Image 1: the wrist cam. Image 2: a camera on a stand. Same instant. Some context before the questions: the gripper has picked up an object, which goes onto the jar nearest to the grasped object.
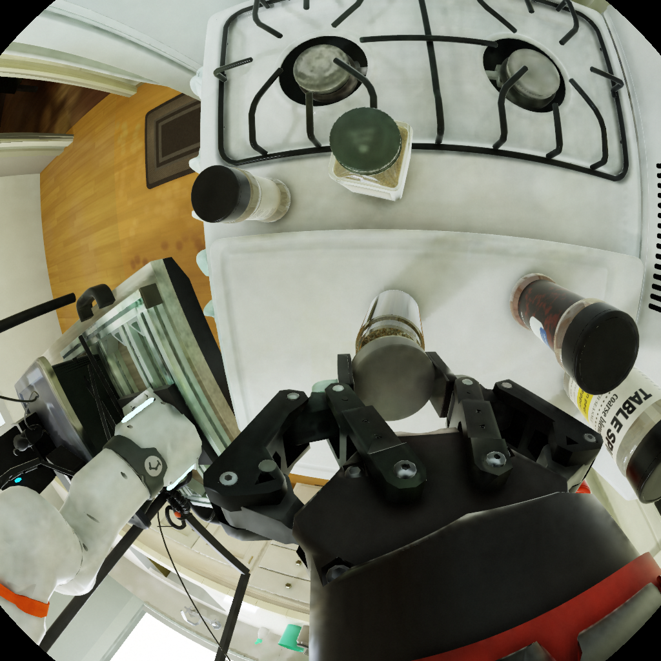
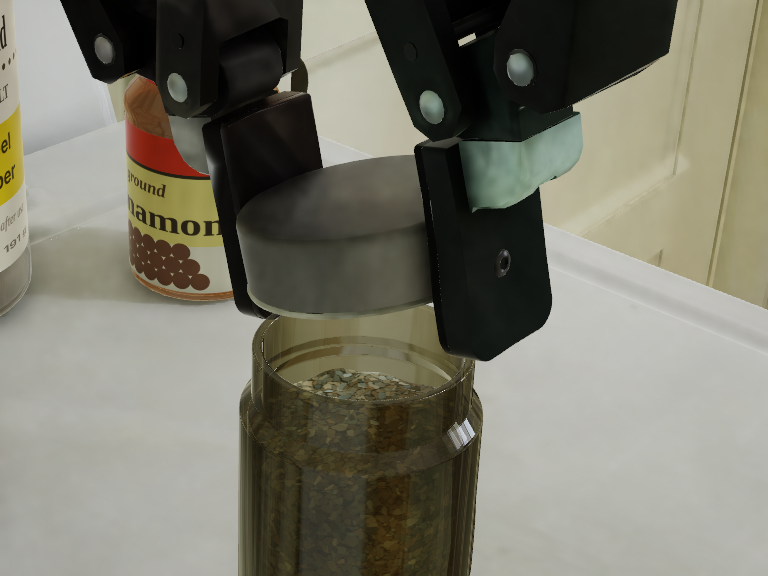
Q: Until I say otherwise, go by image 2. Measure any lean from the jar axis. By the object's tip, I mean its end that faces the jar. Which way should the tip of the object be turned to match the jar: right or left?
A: Left
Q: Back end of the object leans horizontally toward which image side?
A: Left
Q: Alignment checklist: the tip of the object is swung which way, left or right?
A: right
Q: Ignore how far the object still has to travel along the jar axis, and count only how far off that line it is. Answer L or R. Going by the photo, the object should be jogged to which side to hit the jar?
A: L
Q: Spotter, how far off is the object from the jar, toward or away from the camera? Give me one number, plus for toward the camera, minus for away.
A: -4.2 mm
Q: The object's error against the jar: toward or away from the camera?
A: Away
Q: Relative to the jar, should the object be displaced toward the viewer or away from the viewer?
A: Toward the viewer
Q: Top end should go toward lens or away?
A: toward
